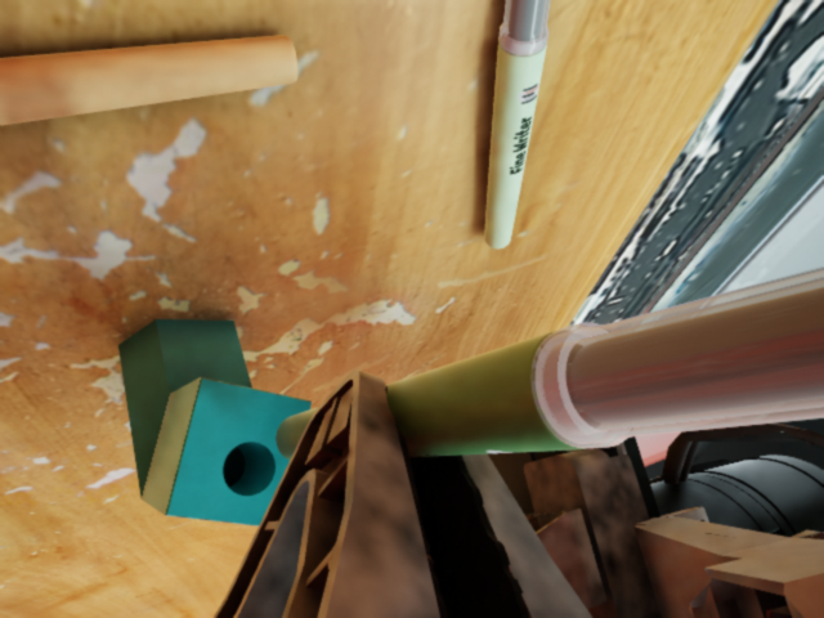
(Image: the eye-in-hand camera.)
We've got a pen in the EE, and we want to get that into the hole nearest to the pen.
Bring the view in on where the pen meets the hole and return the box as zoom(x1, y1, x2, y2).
zoom(180, 340, 340, 500)
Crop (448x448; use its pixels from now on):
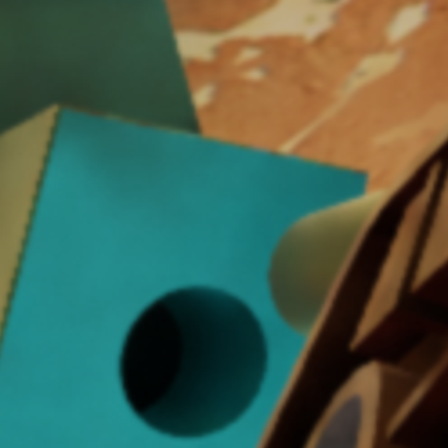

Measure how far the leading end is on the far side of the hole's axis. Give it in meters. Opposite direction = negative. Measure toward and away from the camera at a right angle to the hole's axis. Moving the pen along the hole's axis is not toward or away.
0.0051

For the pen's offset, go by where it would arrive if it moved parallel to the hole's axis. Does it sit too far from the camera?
Yes.

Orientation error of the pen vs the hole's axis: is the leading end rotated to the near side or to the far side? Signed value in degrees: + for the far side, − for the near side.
-1

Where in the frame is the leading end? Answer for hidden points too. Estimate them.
[325, 276]

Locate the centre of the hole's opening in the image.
[195, 361]

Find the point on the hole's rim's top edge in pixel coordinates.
[201, 286]

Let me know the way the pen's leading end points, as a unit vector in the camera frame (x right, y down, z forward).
[-0.51, 0.24, 0.83]

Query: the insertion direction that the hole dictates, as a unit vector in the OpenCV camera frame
[-0.50, 0.20, 0.84]

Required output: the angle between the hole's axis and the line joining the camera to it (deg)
15

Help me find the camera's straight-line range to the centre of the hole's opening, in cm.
14.0 cm

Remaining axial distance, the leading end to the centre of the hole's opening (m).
Can't tell exactly when looking along the axis: about 0.0080 to 0.0230 m. A side view would settle it.

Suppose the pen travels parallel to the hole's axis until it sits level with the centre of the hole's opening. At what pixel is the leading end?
[265, 279]

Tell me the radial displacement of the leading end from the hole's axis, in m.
0.0083

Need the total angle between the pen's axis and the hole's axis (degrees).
3
